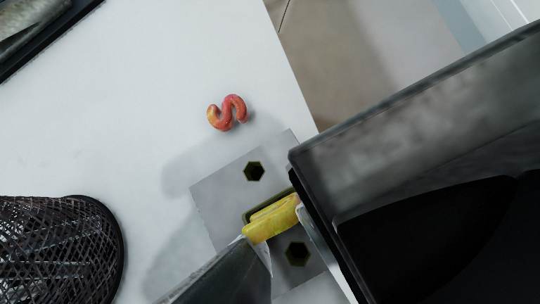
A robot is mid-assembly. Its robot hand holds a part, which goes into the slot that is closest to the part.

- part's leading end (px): [277, 209]
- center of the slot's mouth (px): [274, 210]
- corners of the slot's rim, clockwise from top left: [243, 214], [295, 185], [306, 205], [253, 235]
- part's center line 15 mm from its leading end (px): [273, 220]
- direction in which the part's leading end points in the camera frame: [0.13, -0.01, 0.99]
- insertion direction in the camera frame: [0.18, 0.21, 0.96]
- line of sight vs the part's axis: 16°
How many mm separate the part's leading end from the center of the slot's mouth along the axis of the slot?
Unclear when looking along the axis: probably 0 to 8 mm. A side view would help.
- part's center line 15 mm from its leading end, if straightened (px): [271, 211]
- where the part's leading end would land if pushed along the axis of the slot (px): [277, 209]
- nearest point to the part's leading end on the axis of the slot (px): [273, 210]
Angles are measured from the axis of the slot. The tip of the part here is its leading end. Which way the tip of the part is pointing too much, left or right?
It points too much to the left.
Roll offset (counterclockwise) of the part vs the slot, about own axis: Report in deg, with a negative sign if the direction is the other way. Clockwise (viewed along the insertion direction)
-1
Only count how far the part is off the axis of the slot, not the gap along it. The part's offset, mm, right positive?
1.6 mm
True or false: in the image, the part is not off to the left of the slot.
True
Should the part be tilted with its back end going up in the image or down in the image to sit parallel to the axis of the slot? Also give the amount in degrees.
13° up
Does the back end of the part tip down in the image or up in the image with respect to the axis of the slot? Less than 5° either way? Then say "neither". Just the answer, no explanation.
down
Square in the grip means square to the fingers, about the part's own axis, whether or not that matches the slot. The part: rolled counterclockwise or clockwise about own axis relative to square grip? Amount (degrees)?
0°
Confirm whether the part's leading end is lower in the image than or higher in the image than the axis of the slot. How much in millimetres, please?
0.3 mm higher
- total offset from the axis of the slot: 1.6 mm
